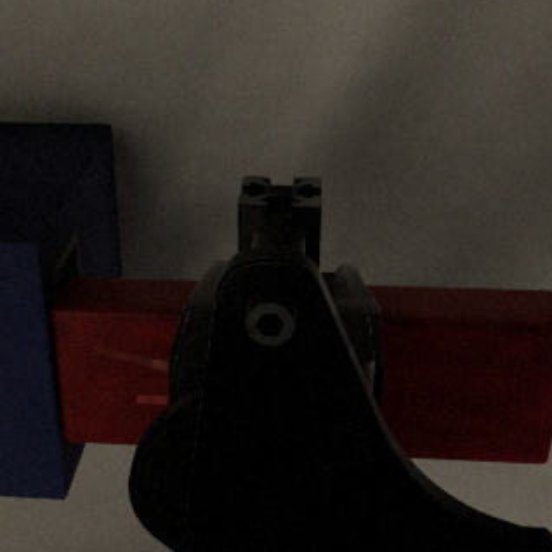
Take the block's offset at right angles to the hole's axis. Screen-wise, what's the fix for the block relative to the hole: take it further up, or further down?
Take it further up on the screen.
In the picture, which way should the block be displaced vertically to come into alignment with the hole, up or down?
Up
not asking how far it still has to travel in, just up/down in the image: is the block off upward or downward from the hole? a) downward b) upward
a
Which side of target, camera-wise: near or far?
Near.
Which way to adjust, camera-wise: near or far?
Far.
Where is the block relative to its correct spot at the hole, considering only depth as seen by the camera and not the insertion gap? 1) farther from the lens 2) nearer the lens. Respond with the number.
2
